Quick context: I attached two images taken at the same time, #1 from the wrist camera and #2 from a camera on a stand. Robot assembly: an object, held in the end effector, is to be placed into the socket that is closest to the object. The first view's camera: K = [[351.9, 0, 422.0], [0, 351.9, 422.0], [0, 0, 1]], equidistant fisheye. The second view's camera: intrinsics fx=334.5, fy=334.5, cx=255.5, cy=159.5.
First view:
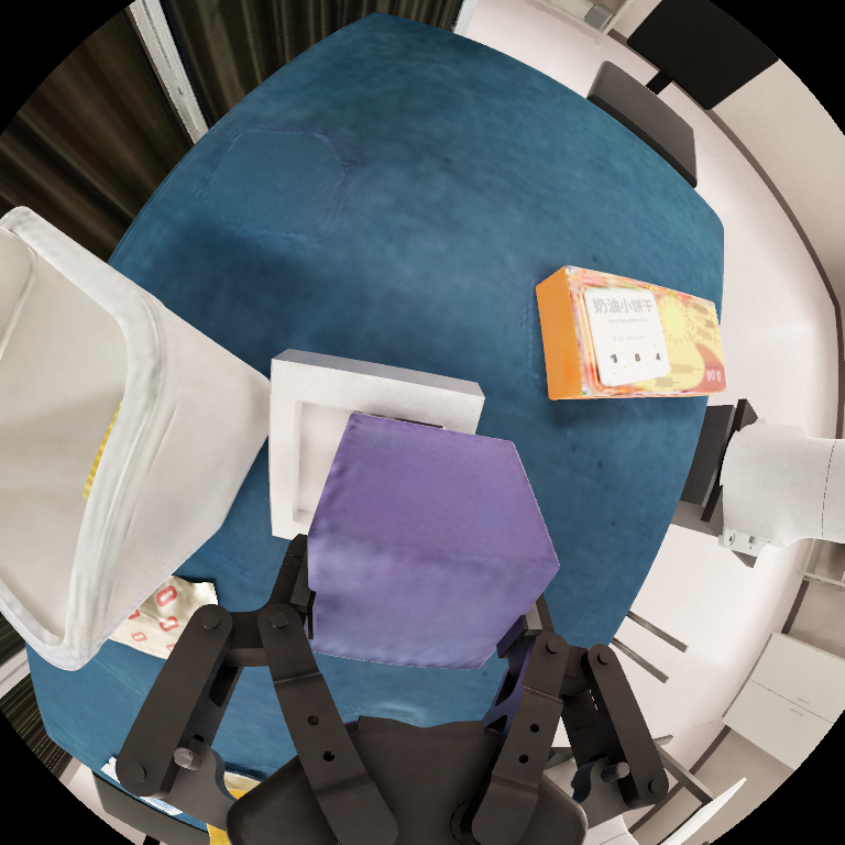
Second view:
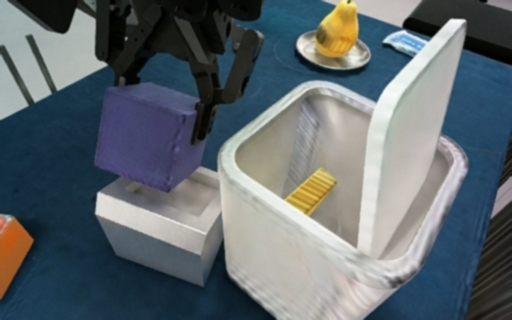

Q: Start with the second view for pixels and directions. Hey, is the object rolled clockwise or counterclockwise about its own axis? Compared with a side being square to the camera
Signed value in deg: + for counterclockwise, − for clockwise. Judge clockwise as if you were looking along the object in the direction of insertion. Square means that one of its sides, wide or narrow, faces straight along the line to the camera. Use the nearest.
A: -24
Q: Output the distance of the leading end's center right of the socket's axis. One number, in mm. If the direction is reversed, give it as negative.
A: -28
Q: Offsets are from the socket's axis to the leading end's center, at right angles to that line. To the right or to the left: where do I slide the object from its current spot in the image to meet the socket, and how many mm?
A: To the right, 28 mm
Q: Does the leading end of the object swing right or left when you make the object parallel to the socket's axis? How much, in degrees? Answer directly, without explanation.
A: 1° right
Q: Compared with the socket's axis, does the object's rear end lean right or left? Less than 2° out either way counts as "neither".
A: neither
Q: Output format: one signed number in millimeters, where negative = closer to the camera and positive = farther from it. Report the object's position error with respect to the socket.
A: 4
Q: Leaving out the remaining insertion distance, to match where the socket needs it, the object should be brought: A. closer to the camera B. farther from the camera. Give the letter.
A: A
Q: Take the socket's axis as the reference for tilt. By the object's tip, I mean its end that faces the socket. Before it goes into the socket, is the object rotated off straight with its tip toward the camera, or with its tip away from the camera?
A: It's rotated with its tip toward the camera.
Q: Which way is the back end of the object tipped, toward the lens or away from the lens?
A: Away from the lens
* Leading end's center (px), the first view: x=418, y=492
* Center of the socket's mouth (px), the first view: x=360, y=480
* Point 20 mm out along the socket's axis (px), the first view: x=354, y=504
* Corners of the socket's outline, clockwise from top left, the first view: x=295, y=399, x=447, y=426, x=416, y=544, x=292, y=521
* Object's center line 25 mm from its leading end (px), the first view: x=417, y=530
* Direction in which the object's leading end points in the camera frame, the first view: [0.00, -0.47, 0.88]
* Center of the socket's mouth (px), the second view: x=179, y=185
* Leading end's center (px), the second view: x=151, y=167
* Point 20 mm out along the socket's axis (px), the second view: x=183, y=167
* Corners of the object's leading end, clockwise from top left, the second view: x=93, y=166, x=138, y=146, x=199, y=168, x=167, y=194
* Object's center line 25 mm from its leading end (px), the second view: x=156, y=143
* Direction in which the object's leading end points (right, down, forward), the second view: [-0.28, 0.90, 0.33]
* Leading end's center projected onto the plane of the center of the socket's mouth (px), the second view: x=149, y=177
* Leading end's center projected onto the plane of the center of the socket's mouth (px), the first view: x=418, y=479
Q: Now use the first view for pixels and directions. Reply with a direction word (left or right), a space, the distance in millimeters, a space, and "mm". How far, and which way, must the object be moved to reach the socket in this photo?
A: left 28 mm
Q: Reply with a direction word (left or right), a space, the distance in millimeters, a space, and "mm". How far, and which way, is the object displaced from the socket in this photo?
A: right 28 mm
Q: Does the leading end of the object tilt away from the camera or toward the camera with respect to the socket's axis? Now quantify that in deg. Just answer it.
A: 4° toward
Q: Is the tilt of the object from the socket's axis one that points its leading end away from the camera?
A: No
